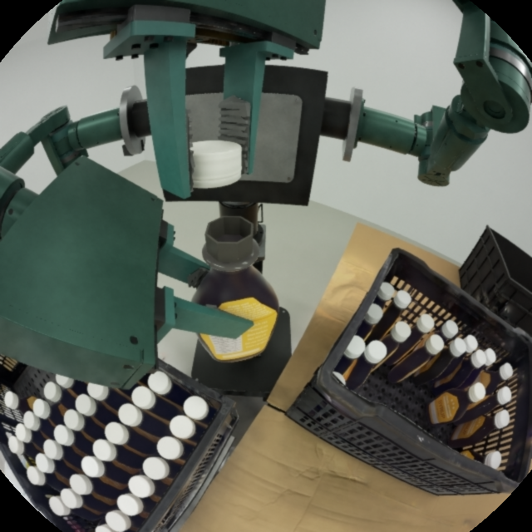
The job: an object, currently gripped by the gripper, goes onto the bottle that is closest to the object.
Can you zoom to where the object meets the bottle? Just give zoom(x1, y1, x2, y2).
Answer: zoom(160, 110, 310, 260)
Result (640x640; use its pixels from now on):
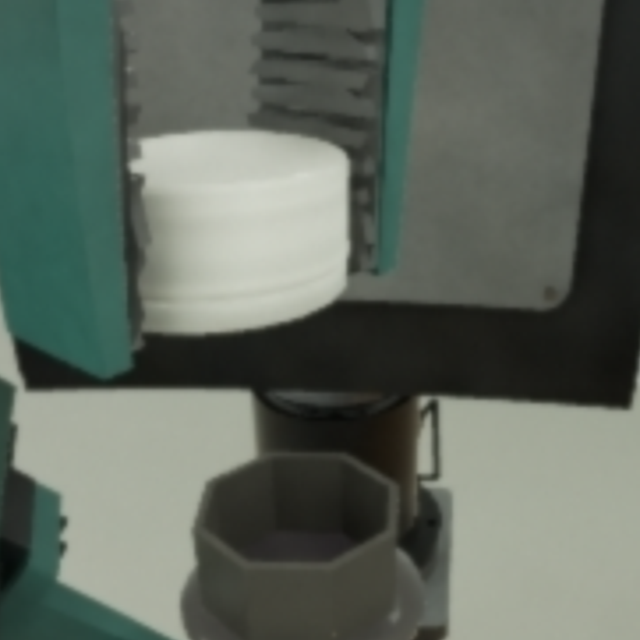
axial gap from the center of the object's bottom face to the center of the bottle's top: 31.1 mm
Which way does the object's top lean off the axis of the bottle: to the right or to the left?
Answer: right
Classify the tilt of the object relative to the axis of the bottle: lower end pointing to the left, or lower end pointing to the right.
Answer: left
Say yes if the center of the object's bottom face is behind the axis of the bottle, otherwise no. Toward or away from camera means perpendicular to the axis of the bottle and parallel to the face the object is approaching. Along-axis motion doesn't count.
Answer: yes
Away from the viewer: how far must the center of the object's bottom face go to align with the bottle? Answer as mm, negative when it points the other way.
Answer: -10.9
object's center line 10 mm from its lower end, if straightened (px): (207, 217)
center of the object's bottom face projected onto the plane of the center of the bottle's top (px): (229, 470)
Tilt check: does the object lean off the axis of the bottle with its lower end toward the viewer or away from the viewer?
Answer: toward
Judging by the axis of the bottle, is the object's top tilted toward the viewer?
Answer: no
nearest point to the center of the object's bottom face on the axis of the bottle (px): (288, 309)
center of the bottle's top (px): (298, 504)
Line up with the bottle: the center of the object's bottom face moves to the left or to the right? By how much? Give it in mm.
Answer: right, 9.9 mm
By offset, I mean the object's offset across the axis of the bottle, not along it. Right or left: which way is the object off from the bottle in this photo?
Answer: It's off to the left.
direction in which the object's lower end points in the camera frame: [-0.08, 0.75, 0.66]
